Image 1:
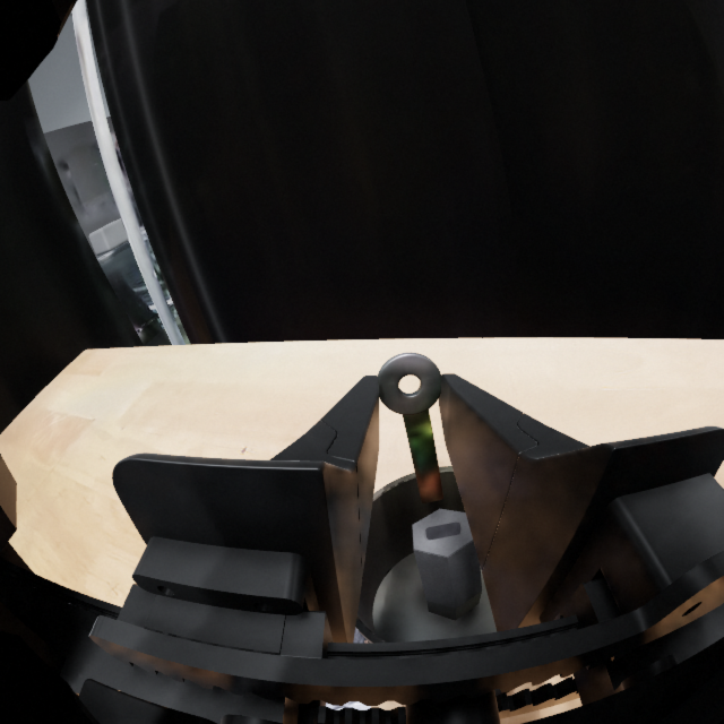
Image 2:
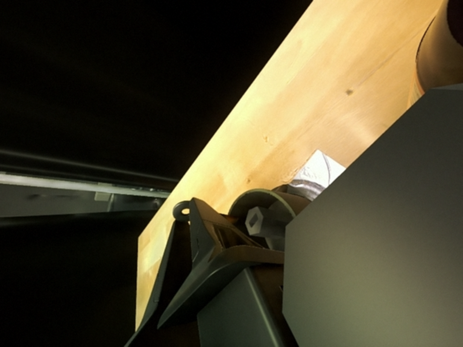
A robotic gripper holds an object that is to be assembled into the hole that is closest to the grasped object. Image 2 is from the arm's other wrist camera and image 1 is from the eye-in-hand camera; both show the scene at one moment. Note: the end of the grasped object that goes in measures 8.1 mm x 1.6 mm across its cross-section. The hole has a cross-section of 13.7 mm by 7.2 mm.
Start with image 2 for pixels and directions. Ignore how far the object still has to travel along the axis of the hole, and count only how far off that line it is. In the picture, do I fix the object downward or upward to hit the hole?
Fix it upward in the picture.
